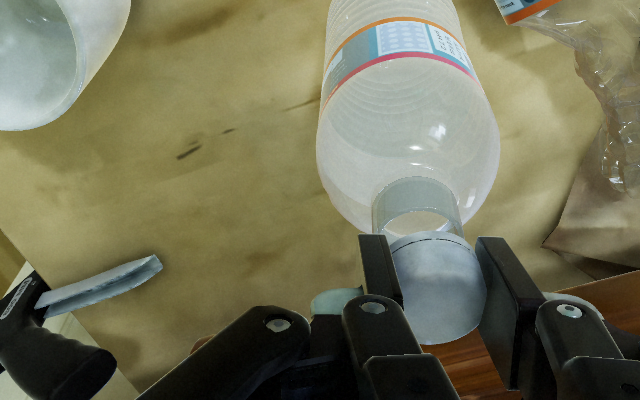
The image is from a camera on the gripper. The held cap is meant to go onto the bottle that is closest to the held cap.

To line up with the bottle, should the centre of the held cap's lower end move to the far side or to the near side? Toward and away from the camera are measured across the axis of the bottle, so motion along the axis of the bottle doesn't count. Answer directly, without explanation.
Far side

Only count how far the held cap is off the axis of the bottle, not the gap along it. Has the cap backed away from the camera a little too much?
No

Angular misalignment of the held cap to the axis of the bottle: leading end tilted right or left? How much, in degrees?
4° left

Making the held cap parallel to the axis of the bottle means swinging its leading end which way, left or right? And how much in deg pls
4° right

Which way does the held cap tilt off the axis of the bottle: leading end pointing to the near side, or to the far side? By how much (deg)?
2° to the near side

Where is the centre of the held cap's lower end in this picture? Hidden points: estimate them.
(425, 268)

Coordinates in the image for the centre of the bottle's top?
(418, 243)

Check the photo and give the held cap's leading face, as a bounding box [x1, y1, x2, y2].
[375, 229, 476, 304]

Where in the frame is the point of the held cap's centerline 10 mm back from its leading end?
(432, 295)

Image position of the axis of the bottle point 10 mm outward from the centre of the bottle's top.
(421, 266)

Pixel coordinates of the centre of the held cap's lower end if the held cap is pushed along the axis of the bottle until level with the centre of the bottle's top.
(420, 231)

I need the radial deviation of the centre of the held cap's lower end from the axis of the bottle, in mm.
4.5
